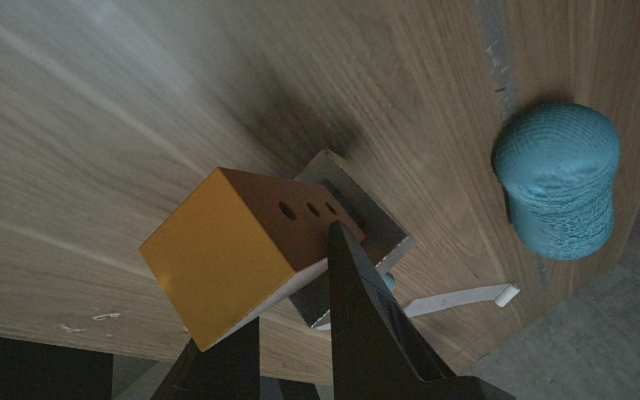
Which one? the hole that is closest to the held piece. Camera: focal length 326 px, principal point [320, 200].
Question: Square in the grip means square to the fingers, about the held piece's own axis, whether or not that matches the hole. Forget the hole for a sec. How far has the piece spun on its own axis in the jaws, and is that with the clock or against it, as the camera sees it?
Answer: 15.0 degrees against the clock

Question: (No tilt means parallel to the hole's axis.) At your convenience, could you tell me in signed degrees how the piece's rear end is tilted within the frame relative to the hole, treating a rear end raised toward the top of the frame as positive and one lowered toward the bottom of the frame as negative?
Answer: -9.9°

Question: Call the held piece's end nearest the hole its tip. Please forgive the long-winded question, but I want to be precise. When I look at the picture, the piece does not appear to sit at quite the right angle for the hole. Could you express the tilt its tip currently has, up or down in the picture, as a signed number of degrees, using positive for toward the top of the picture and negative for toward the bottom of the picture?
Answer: +9.9°

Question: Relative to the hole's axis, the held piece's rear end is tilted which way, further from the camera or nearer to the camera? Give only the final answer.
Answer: nearer

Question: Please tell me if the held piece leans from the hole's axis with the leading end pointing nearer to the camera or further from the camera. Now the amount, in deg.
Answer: further, 8.3°

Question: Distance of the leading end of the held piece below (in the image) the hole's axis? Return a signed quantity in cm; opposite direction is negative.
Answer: 0.62

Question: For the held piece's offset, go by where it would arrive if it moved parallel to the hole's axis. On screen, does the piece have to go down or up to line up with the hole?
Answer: Up

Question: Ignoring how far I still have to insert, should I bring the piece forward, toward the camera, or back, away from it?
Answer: I should bring it back.

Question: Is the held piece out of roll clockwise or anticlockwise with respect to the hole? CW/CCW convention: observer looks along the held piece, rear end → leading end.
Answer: clockwise

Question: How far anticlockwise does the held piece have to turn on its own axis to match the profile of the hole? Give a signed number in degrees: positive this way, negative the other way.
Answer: 5.1
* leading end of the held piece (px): [320, 231]
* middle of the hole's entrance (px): [322, 221]
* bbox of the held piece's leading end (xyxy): [277, 185, 366, 278]
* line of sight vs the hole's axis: 24.3°
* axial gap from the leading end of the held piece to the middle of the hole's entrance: 0.66 cm
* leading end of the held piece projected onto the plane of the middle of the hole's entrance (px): [324, 233]
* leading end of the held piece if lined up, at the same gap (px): [318, 220]
